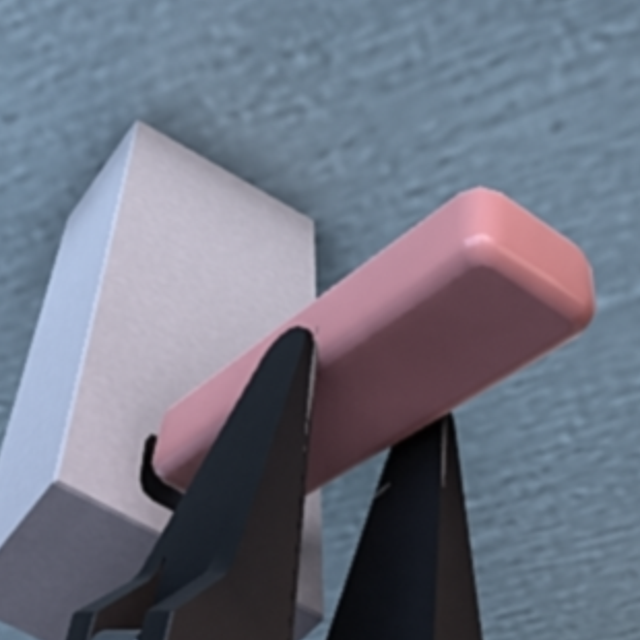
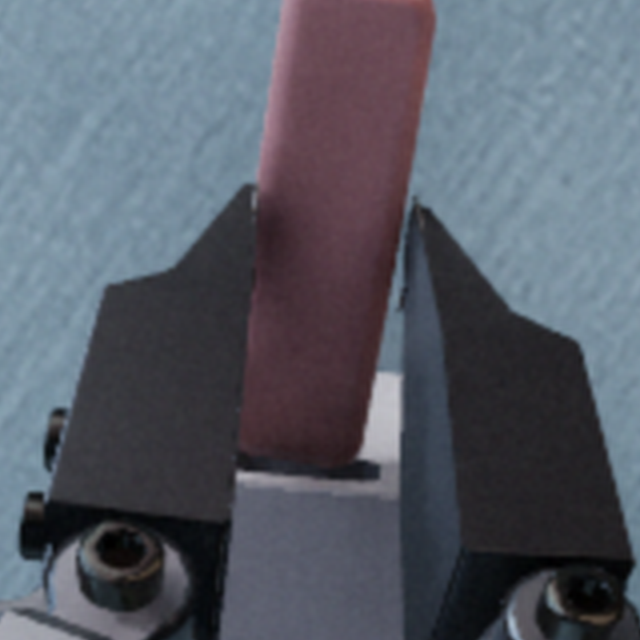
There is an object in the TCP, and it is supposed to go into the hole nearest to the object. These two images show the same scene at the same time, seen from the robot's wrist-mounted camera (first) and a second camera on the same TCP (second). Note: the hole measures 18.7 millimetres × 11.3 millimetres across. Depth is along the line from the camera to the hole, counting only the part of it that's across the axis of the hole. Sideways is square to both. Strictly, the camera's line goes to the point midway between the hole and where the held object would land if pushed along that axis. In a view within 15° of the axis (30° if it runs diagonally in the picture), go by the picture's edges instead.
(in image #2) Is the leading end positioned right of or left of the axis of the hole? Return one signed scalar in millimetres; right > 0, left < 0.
-1.8
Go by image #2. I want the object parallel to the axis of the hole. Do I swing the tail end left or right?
Left
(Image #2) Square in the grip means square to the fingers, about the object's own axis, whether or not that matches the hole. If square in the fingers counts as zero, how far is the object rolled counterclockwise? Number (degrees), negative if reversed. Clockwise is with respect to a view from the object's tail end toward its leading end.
-5
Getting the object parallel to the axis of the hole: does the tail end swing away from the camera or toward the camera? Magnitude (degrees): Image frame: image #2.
Away, 12 degrees
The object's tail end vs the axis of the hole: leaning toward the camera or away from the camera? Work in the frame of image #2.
Toward
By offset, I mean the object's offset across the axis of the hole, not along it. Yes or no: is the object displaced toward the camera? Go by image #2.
No
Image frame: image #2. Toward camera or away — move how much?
0.8 mm toward the camera.
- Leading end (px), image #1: (200, 474)
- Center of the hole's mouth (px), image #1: (205, 492)
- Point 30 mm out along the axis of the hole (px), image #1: (344, 339)
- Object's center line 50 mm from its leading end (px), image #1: (489, 283)
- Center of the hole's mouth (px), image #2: (303, 465)
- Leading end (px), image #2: (290, 450)
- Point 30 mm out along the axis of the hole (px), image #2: (322, 221)
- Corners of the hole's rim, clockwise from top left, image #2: (234, 448), (380, 461), (379, 483), (221, 469)
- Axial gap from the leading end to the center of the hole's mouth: 1.6 mm
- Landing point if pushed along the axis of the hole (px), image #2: (289, 462)
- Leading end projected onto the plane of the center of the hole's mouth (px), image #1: (193, 481)
